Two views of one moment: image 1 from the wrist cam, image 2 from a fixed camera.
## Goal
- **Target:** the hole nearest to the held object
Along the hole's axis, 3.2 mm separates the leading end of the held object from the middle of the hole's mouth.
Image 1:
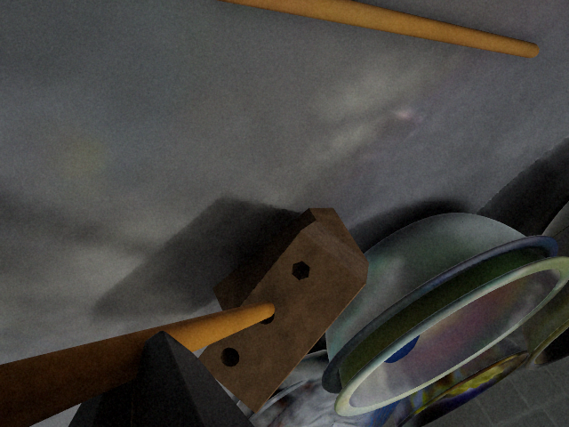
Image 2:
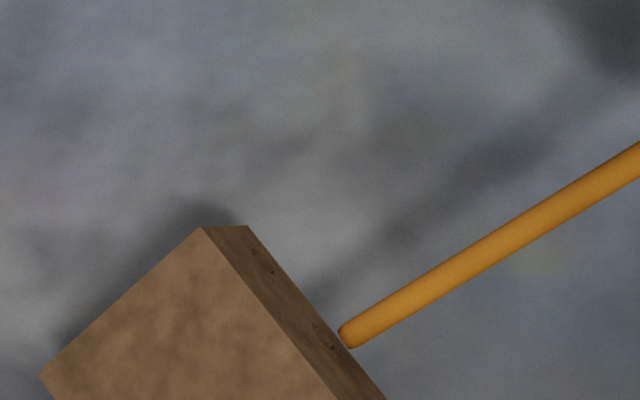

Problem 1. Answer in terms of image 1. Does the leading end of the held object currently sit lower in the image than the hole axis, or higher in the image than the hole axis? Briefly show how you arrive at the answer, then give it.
Leading end at (267, 308), hole at (264, 314)
Gap along the axis ≈ 3.2 mm
Pushed straight in, it lands at (269, 306)
Its miss has a component of 7.9 px toward the top of the picture
Scale that way ≈ 2.51 px/mm
Offset = 7.9 / 2.51 = 3.1 mm
Answer: higher
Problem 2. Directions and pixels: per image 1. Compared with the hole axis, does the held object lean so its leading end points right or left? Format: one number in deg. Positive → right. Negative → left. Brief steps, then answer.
Leading end at (267, 308)
50 mm back along its center line: (236, 319)
If it were straight, that would be at (233, 348)
The difference has a component of 2.3 px right
At about 3.25 px/mm, that's 2.3 / 3.25 = 0.7 mm
Its rear end leans asin(0.7 / 50) = 1° that way, so its leading end points left
Answer: -1
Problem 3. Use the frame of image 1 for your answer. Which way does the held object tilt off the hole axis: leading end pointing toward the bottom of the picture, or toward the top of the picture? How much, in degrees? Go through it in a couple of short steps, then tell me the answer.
Leading end at (267, 308)
50 mm back along its center line: (236, 319)
If it were straight, that would be at (233, 348)
The difference has a component of 28.3 px toward the top of the picture
At about 3.3 px/mm, that's 28.3 / 3.3 = 8.6 mm
Its rear end leans asin(8.6 / 50) = 10° that way, so its leading end points toward the bottom of the picture
Answer: 10° down
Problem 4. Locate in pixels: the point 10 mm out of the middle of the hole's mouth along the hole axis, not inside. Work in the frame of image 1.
(259, 321)
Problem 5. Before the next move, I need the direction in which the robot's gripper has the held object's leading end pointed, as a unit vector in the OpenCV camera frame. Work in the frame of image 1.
[0.16, 0.11, 0.98]
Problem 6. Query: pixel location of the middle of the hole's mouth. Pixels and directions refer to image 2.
(323, 336)
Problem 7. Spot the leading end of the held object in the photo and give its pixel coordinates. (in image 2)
(343, 339)
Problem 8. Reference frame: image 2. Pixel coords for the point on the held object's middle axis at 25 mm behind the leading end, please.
(434, 284)
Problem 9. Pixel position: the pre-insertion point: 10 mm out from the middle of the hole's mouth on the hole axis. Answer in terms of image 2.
(355, 309)
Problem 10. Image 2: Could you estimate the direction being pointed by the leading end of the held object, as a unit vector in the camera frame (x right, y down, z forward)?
[-0.84, 0.53, 0.12]
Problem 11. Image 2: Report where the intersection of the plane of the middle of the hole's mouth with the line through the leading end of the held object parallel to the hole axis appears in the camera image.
(333, 348)
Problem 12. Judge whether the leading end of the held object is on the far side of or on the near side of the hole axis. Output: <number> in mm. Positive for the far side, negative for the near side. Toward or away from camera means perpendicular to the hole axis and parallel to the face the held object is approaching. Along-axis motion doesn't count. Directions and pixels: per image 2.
0.4
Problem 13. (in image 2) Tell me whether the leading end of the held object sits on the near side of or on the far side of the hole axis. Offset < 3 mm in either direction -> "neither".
neither
